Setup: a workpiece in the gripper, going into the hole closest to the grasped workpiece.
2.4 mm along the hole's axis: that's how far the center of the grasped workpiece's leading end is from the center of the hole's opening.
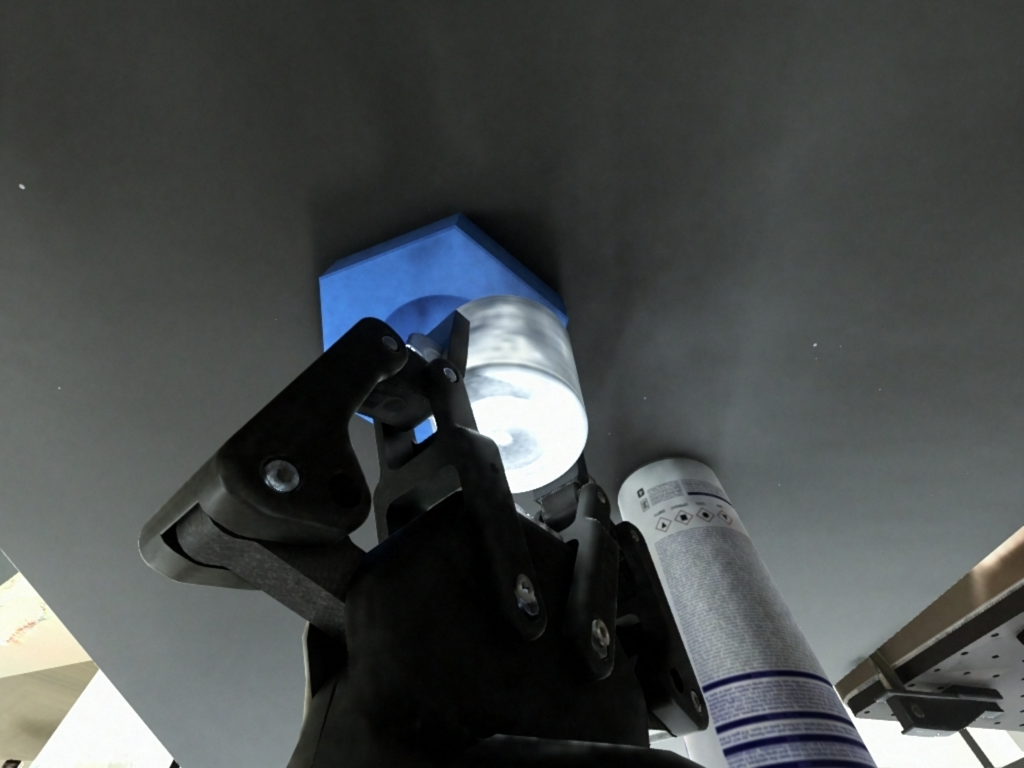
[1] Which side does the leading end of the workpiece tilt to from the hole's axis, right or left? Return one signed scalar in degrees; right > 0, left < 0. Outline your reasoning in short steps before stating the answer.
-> Leading end at (497, 358)
50 mm back along its center line: (495, 438)
If it were straight, that would be at (494, 432)
The difference has a component of 2.1 px right
At about 2.97 px/mm, that's 2.1 / 2.97 = 0.7 mm
Its rear end leans asin(0.7 / 50) = 1° that way, so its leading end points left
=> -1
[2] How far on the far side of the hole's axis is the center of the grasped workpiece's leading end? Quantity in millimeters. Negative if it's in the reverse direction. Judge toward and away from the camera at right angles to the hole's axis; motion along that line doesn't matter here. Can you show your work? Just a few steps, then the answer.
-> Leading end at (497, 358), hole at (441, 360)
Gap along the axis ≈ 2.4 mm
Pushed straight in, it lands at (497, 355)
Its miss has a component of 13.6 px closer to the camera
Scale that way ≈ 1.98 px/mm
Offset = 13.6 / 1.98 = 6.9 mm
=> -6.9
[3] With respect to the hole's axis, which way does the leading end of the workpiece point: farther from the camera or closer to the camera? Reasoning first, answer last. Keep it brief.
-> If it were straight, the workpiece would be seen about 30° from end-on
It's seen about 33° from end-on
Its rear end leans 33 - 30 = 3° farther from the camera, so its leading end points closer to the camera
=> closer
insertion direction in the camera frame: [-0.01, -0.55, 0.84]
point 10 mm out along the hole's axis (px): (438, 372)
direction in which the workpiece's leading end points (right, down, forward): [-0.01, -0.59, 0.80]
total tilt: 3 degrees
